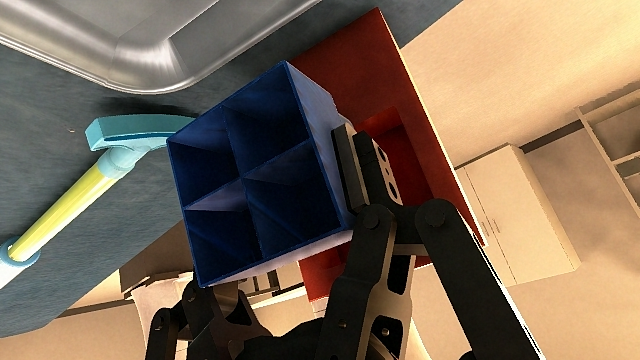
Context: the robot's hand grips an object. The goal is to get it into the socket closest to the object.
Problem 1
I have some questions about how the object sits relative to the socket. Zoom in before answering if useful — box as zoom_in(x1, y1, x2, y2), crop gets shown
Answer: zoom_in(110, 0, 460, 350)
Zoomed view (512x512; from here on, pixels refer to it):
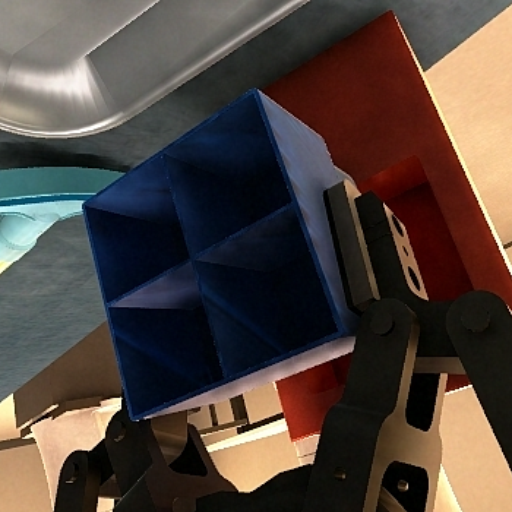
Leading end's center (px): [302, 277]
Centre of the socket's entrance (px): [363, 275]
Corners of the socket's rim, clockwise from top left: [263, 231], [417, 153], [492, 331], [311, 396]
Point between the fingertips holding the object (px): [250, 255]
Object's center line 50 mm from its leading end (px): [215, 262]
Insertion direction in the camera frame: [0.45, 0.17, 0.88]
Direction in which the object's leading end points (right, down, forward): [0.45, 0.10, 0.88]
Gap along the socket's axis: 0.76 cm
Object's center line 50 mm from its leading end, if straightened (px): [216, 250]
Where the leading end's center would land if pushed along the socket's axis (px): [312, 280]
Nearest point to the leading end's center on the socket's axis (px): [355, 272]

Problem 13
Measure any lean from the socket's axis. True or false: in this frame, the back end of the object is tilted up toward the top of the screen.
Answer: False

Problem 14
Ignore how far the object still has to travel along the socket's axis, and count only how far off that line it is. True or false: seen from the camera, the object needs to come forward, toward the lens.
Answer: True

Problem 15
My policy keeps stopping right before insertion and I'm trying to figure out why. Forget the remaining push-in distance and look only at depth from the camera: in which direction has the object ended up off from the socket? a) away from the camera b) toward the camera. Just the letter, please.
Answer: a

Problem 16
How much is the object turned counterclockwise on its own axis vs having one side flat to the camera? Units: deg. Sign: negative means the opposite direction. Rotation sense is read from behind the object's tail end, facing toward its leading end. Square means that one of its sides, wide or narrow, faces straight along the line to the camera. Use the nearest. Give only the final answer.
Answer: 31.7
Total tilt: 3.7°
